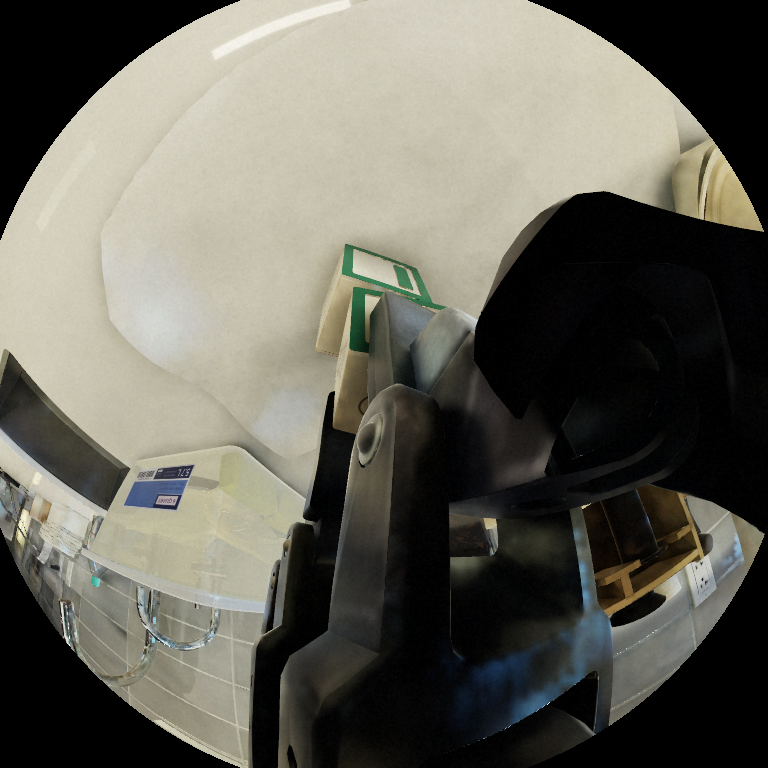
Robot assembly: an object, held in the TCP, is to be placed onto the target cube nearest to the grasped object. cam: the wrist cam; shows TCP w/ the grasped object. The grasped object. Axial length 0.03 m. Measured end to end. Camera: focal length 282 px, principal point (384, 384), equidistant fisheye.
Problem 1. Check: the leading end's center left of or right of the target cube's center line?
right
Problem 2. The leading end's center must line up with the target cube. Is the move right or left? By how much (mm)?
6 mm left
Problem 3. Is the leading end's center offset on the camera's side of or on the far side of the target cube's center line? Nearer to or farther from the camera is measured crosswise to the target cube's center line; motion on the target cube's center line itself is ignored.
far side
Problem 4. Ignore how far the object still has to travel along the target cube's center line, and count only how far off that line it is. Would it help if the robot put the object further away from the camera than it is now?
No
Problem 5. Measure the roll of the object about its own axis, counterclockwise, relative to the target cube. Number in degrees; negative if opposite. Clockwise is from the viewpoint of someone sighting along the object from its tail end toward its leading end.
+8
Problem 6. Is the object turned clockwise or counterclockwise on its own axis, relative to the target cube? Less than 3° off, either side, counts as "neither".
counterclockwise
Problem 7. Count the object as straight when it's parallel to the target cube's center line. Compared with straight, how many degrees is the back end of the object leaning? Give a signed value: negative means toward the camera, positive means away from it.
-2°
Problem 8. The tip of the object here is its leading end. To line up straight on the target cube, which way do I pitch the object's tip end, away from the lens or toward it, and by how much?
Toward the lens, 2°
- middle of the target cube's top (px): (371, 328)
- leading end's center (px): (390, 337)
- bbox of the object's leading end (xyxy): [336, 286, 450, 377]
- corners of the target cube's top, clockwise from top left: (341, 273), (434, 305), (394, 371), (314, 351)
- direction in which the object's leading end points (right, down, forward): [-0.06, -0.70, 0.72]
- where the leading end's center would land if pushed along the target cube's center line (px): (389, 332)
